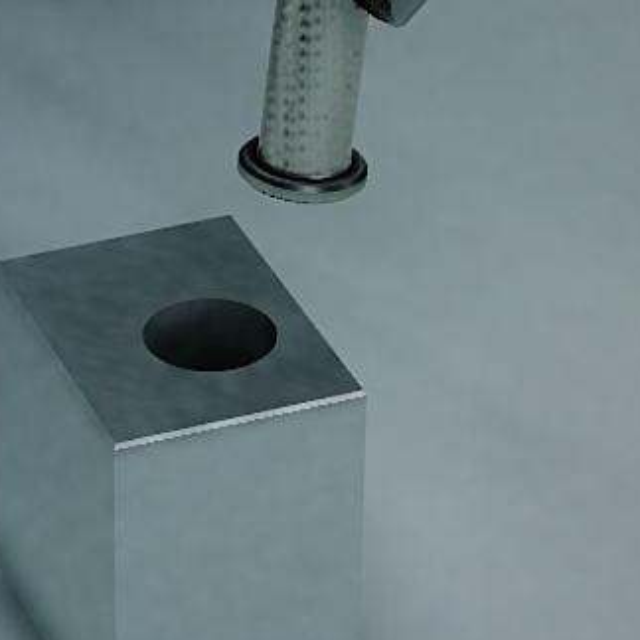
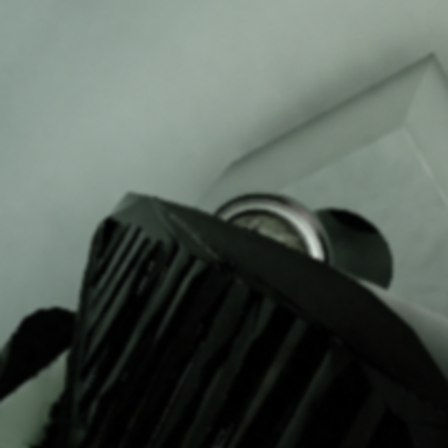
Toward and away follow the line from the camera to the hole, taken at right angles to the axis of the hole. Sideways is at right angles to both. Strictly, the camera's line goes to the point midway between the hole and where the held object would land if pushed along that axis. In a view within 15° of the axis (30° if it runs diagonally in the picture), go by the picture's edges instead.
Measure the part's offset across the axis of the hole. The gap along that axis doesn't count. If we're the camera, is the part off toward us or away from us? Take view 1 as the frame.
away from us

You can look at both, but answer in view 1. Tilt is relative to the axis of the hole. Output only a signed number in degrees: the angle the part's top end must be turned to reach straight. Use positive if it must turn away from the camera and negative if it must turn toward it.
-4

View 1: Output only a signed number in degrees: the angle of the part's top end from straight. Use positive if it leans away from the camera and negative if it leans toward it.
4

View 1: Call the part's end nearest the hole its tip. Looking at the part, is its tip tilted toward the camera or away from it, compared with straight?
toward

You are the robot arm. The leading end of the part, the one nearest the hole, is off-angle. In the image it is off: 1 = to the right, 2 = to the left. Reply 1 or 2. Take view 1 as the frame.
2

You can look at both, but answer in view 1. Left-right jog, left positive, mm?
10.5 mm

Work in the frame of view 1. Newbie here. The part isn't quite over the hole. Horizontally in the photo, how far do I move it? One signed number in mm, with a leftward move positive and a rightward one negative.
+10.5 mm

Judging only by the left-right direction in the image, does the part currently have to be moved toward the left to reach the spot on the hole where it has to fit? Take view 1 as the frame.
Yes
